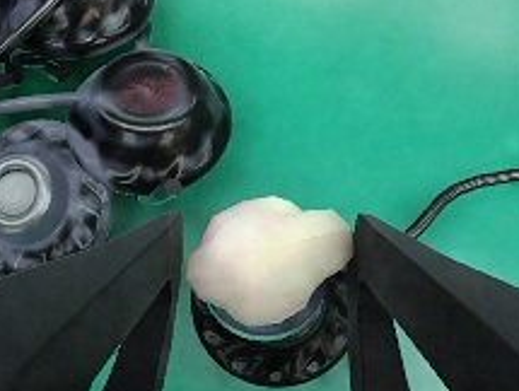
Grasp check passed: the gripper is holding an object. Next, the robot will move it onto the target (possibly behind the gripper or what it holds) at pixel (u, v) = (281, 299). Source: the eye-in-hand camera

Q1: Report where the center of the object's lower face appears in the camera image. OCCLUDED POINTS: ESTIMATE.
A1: (263, 279)
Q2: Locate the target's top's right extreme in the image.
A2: (324, 299)
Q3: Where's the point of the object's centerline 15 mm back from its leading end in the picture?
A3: (266, 257)
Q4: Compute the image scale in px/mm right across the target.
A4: 4.7
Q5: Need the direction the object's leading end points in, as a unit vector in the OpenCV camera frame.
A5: [-0.03, 0.29, 0.96]
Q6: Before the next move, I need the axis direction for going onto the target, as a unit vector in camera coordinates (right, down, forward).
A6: [-0.04, 0.11, 0.99]
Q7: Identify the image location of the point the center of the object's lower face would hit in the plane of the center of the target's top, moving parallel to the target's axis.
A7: (262, 282)
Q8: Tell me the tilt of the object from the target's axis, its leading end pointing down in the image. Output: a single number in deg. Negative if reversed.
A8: 11
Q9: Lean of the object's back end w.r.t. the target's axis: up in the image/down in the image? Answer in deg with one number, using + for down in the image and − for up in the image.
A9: -11
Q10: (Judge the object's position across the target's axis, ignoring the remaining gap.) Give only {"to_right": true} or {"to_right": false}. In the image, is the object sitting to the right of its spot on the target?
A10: {"to_right": false}
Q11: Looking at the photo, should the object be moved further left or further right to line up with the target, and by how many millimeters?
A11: Further right, 4 mm
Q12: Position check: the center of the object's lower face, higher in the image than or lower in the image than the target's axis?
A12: higher
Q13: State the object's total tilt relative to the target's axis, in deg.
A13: 11°
